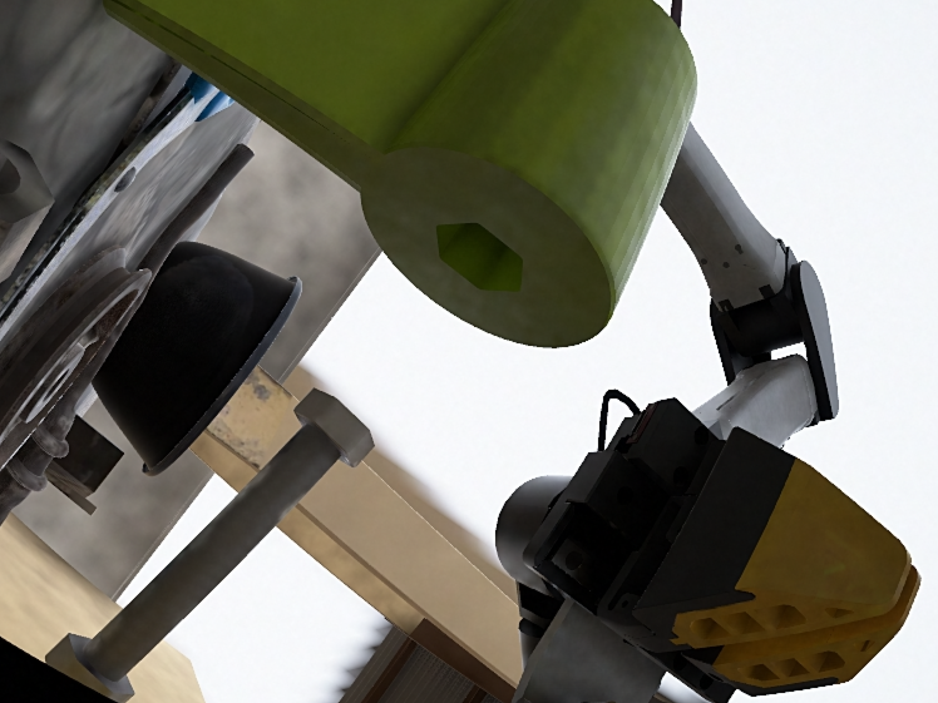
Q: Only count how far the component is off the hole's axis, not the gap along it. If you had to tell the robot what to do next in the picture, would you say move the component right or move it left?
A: I'd say move it right.
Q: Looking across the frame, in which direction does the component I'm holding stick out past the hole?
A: To the left.
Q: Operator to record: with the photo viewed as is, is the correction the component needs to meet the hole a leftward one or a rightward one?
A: Rightward
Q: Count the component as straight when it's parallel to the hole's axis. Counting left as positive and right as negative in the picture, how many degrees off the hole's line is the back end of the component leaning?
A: 7.2°
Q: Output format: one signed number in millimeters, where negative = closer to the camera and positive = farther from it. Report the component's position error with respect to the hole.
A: 2.1
